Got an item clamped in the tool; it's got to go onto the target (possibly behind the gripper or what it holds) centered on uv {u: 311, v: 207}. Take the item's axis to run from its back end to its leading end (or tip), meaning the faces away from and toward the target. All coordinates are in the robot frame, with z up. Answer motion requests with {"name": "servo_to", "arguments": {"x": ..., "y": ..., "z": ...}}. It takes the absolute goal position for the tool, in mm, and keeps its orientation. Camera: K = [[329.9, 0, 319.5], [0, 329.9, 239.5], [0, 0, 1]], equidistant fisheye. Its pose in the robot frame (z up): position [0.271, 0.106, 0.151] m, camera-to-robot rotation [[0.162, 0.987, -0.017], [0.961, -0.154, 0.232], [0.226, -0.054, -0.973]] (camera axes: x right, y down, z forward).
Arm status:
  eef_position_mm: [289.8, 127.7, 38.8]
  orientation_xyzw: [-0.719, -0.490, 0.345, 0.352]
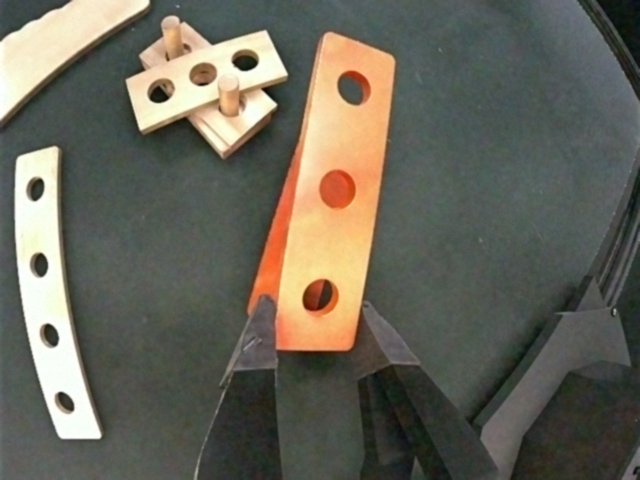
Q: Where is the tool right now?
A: [289.8, 127.7, 38.8]

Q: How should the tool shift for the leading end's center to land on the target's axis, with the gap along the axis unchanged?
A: {"name": "servo_to", "arguments": {"x": 289.6, "y": 128.1, "z": 38.8}}

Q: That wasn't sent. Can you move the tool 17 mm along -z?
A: {"name": "servo_to", "arguments": {"x": 289.8, "y": 127.7, "z": 21.8}}
